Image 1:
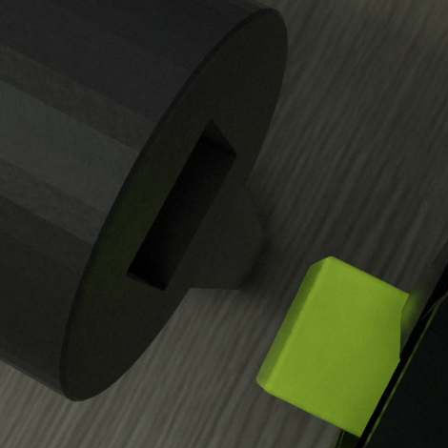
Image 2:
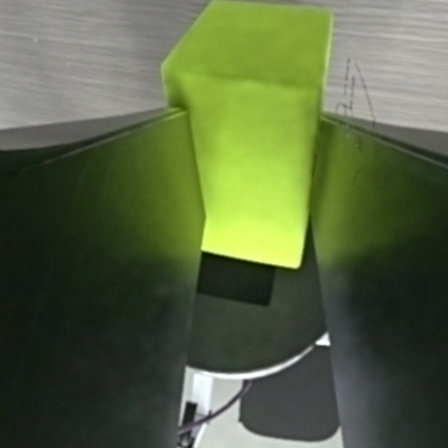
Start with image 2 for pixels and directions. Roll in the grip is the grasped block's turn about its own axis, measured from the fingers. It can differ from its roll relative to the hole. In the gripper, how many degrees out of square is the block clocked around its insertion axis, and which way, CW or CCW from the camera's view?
12° CW
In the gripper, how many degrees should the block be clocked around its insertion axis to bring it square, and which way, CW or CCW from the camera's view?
12° CCW
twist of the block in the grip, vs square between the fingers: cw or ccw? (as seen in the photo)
cw
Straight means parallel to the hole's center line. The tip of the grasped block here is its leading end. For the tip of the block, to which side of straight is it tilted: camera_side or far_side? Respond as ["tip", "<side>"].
["tip", "camera_side"]
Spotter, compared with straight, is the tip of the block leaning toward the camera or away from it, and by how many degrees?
Toward the camera, 11°
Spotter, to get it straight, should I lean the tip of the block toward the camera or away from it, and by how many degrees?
Away from the camera, 11°
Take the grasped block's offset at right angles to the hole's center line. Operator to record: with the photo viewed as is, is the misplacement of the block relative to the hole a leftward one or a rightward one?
Rightward
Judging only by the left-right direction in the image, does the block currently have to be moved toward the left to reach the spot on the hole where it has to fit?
Yes
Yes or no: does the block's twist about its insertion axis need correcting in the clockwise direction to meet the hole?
No
